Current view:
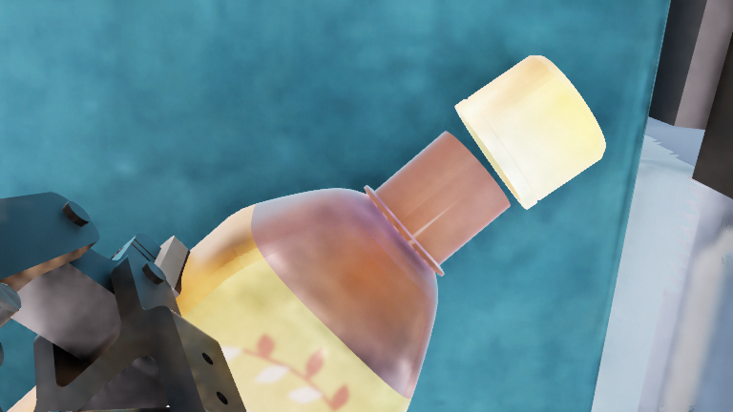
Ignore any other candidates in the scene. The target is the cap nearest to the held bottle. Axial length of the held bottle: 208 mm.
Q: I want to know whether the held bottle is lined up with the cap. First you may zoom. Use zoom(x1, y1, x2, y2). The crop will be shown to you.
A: zoom(190, 2, 600, 412)
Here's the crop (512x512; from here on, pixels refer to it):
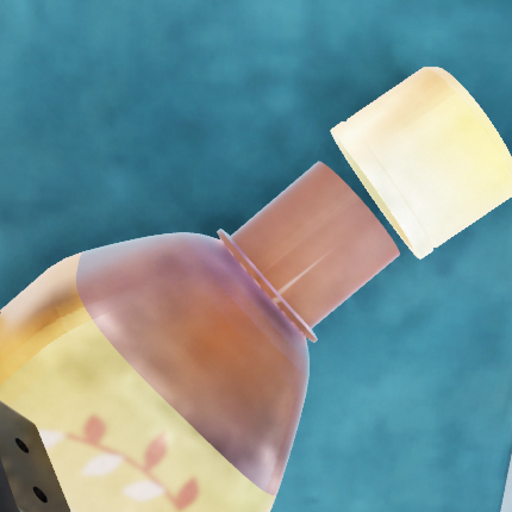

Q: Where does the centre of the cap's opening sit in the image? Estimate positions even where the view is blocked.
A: [374, 194]

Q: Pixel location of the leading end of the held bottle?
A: [358, 207]

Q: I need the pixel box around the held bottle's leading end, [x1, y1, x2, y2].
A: [318, 161, 401, 254]

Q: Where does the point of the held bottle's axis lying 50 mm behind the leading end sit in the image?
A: [173, 369]

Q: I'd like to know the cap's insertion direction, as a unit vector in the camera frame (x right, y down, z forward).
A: [0.81, -0.56, -0.15]

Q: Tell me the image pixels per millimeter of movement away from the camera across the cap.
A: 0.2

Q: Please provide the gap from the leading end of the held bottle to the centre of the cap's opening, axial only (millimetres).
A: 4 mm

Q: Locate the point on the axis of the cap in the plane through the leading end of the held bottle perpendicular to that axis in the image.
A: [357, 206]

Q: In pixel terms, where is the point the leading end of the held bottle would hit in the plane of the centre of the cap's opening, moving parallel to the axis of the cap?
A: [375, 196]

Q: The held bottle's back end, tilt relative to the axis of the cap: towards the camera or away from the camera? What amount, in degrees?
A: towards, 5°

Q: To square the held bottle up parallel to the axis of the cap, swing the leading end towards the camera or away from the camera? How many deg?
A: towards, 5°

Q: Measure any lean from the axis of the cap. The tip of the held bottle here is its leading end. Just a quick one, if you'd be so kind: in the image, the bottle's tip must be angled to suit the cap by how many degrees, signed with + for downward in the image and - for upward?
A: +7°

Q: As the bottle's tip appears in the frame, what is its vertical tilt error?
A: Tip tilted up

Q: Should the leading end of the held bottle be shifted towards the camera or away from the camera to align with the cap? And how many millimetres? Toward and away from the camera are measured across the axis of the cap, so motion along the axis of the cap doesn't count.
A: Can't tell exactly from this view: somewhere between 7 mm towards and 13 mm away. I'd look again from closer, or from another side.
